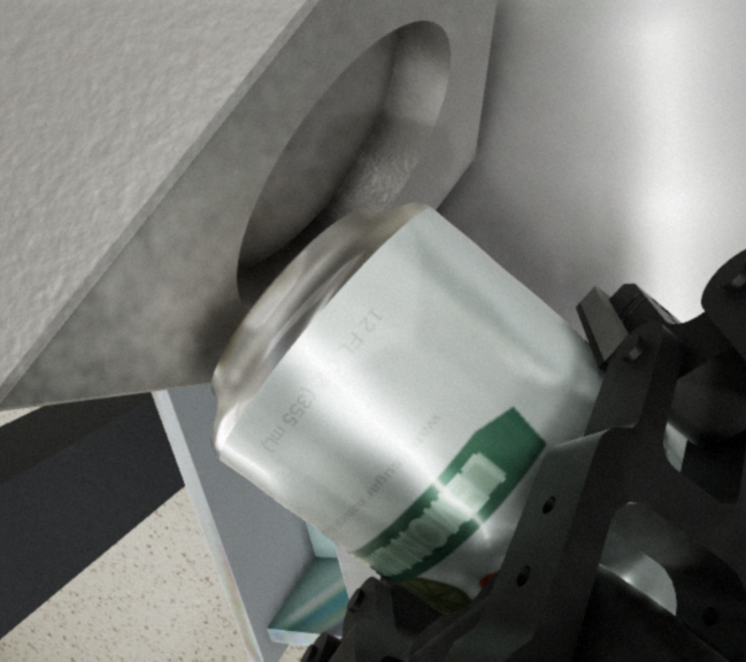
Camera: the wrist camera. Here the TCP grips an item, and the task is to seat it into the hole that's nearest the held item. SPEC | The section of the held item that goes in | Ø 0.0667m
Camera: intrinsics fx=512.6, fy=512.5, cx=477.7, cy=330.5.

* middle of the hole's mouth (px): x=356, y=183
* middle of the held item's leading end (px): x=295, y=298
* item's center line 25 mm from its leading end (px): x=388, y=371
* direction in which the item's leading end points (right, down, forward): [-0.77, -0.63, -0.09]
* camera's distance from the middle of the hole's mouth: 11.4 cm
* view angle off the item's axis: 78.1°
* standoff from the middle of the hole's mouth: 3 mm
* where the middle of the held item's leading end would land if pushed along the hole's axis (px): x=283, y=289
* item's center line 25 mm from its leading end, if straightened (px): x=391, y=367
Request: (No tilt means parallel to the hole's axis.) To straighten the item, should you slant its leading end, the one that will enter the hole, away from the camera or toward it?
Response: away
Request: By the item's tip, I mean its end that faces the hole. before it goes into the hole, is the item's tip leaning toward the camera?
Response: yes
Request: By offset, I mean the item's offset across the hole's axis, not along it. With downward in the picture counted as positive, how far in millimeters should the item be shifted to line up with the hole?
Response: -27 mm
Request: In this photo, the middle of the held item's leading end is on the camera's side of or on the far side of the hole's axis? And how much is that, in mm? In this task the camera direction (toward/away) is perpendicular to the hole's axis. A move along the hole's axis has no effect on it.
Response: 3 mm to the far side
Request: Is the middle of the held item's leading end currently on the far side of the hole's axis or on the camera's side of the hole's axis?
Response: far side
